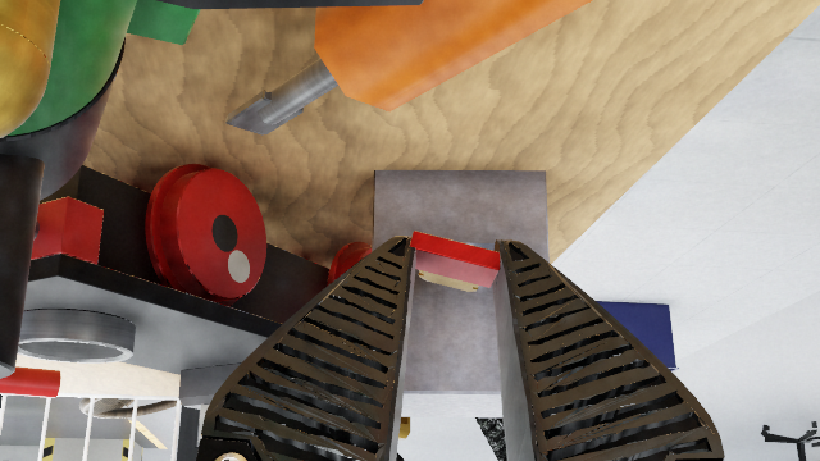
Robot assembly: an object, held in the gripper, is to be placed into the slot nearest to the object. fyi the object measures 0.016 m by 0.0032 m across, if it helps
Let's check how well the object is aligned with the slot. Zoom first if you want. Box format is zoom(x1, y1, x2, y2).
zoom(340, 210, 550, 420)
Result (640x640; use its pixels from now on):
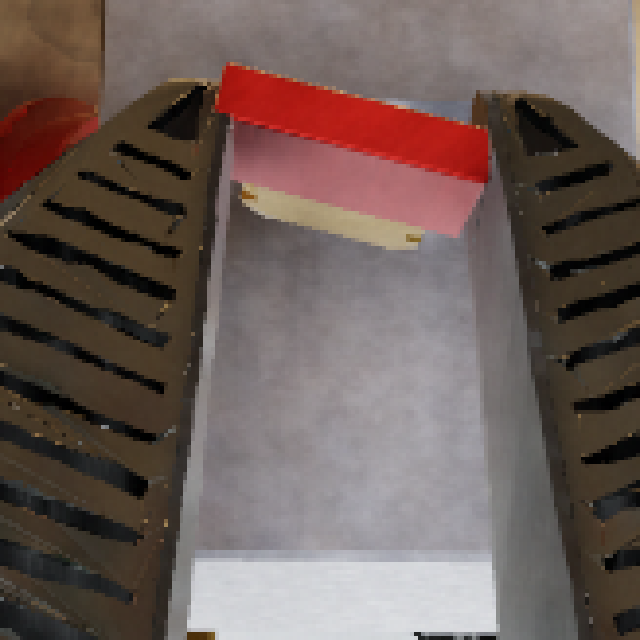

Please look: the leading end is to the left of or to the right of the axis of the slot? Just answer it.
Left

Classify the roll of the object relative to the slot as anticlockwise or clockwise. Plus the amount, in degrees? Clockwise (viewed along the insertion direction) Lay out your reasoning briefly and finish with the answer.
Across its leading end, its midline runs from (250,194) to (411,236)
Matched to the slot, that would run from (248,214) to (414,216)
So it's rolled about 14° clockwise
Answer: Clockwise, 14°

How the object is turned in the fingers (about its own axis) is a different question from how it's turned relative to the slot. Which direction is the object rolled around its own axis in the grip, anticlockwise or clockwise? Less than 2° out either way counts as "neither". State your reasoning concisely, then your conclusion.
Across its leading end, its midline runs from (250,194) to (411,236)
Square in the fingers, that would run from (248,212) to (414,218)
So it's rolled about 13° clockwise
Answer: Clockwise

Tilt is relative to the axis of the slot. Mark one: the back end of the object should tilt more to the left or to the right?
left

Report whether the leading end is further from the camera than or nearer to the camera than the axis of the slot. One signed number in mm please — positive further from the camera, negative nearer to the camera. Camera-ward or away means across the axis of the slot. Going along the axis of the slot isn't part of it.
-8.8

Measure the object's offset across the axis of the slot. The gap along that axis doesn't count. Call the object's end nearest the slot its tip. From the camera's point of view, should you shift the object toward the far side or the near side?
The far side

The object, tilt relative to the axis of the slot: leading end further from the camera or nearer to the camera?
Further

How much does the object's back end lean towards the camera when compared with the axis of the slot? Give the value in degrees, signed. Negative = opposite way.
5

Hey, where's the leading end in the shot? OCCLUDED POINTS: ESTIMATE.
(331,215)

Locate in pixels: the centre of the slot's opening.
(353,134)

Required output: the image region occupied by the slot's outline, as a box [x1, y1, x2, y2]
[224, 98, 482, 170]

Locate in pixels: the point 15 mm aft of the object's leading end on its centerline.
(343,169)

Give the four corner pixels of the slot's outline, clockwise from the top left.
(224,98), (481,100), (482,170), (224,168)

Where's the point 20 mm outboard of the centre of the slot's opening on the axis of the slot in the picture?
(361,38)

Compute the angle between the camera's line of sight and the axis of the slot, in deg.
18°

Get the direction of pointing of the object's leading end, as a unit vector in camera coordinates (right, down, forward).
[-0.01, 0.24, 0.97]

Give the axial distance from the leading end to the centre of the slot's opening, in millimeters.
9.7 mm

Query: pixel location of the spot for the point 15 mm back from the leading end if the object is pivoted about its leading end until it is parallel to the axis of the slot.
(336,147)

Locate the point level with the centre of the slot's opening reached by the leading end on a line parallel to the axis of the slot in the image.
(328,254)
